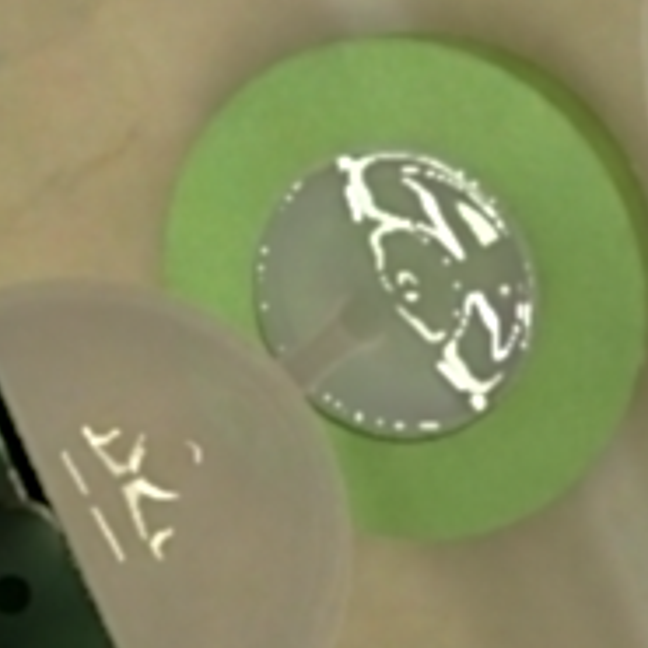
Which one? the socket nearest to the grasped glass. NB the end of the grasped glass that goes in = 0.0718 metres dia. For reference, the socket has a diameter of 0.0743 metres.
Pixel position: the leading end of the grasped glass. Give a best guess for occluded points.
(393, 291)
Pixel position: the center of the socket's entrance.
(386, 302)
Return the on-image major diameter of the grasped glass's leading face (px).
298 px
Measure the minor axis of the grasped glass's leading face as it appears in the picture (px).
270 px
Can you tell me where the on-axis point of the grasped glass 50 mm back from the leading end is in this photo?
(316, 358)
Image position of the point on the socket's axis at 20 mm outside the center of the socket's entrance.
(356, 325)
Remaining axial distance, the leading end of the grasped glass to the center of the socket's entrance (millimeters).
7.1 mm
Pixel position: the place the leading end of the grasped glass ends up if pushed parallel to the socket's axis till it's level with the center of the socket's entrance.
(403, 283)
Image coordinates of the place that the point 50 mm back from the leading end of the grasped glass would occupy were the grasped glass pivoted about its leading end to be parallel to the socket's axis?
(310, 354)
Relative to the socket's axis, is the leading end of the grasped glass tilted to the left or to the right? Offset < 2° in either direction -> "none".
none
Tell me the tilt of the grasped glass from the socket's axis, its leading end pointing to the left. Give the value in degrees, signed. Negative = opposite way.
1
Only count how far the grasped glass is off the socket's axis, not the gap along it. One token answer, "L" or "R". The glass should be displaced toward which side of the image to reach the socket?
L
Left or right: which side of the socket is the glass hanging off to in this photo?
right
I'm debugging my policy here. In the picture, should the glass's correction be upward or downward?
Downward
